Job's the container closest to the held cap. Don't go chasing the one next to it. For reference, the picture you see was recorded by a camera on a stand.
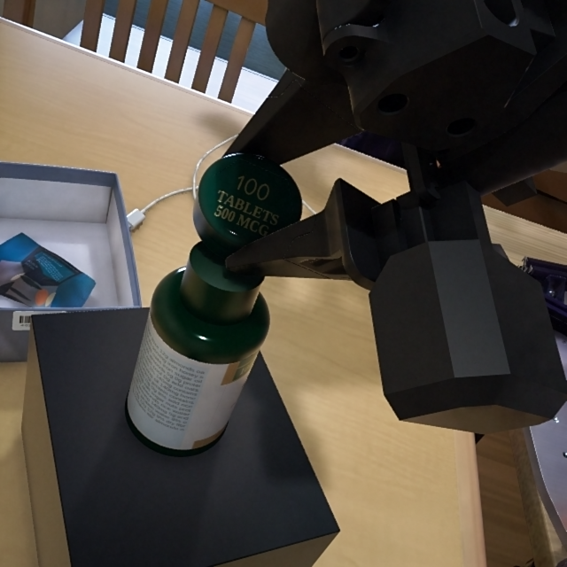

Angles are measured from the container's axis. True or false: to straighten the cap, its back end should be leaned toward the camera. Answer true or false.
false
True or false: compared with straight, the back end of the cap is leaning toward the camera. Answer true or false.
true
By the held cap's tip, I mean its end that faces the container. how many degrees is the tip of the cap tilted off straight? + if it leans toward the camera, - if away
-23.3°
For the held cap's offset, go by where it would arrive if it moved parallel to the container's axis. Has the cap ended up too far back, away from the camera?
Yes
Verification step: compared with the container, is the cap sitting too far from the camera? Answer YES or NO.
YES
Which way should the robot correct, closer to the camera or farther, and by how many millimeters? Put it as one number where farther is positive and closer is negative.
-12 mm
